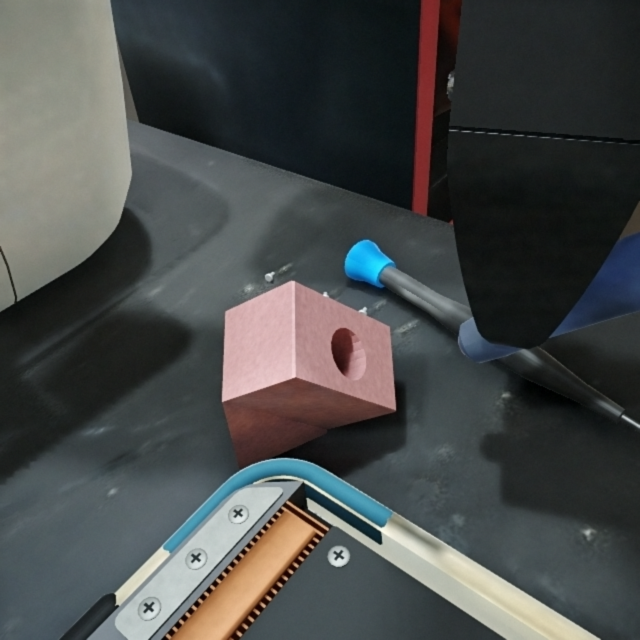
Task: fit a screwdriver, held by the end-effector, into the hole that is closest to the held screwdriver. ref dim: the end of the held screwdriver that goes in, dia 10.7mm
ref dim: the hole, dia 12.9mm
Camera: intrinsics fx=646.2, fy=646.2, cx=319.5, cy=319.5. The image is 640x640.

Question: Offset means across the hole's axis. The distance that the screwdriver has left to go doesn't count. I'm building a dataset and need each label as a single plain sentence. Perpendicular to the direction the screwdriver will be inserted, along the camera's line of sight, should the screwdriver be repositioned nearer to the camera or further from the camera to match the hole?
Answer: It should be repositioned nearer to the camera.
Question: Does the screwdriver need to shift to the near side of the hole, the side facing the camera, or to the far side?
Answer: near
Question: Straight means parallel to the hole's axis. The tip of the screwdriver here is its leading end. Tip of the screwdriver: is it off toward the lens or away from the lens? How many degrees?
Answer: Toward the lens, 5°
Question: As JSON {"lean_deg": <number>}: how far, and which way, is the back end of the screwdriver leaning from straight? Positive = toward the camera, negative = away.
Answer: {"lean_deg": -5}
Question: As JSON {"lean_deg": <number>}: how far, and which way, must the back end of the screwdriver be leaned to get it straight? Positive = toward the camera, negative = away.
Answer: {"lean_deg": 5}
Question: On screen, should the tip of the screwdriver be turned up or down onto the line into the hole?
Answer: up
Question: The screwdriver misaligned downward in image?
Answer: Yes
